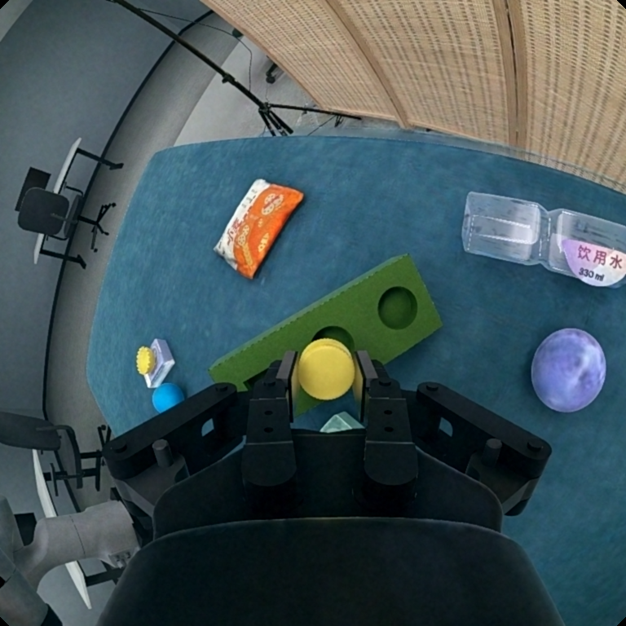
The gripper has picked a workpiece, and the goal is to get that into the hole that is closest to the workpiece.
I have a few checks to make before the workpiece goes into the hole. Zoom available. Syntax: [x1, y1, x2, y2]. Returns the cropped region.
[230, 300, 360, 430]
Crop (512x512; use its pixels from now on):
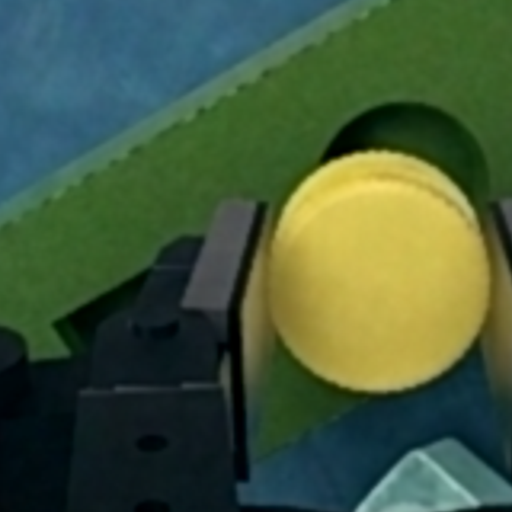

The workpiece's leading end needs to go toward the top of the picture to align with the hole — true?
Yes

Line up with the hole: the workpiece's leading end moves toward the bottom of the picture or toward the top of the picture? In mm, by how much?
Up, 2.4 mm

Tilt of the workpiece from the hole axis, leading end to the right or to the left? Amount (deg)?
Right, 8 degrees

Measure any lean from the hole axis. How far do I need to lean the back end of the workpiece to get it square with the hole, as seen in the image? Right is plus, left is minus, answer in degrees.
8°

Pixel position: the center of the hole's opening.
x=403, y=189

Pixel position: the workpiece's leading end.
x=378, y=252

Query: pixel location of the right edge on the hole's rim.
x=489, y=187

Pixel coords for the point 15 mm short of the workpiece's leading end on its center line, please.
x=378, y=279

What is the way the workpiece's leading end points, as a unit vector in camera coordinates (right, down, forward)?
[0.04, -0.07, 1.00]

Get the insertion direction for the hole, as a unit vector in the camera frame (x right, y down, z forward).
[-0.11, -0.08, 0.99]

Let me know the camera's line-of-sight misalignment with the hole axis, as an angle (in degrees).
15 degrees

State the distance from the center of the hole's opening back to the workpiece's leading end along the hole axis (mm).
34.1 mm

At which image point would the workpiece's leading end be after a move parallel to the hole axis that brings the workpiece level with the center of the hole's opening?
x=348, y=204

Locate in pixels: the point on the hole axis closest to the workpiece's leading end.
x=443, y=234
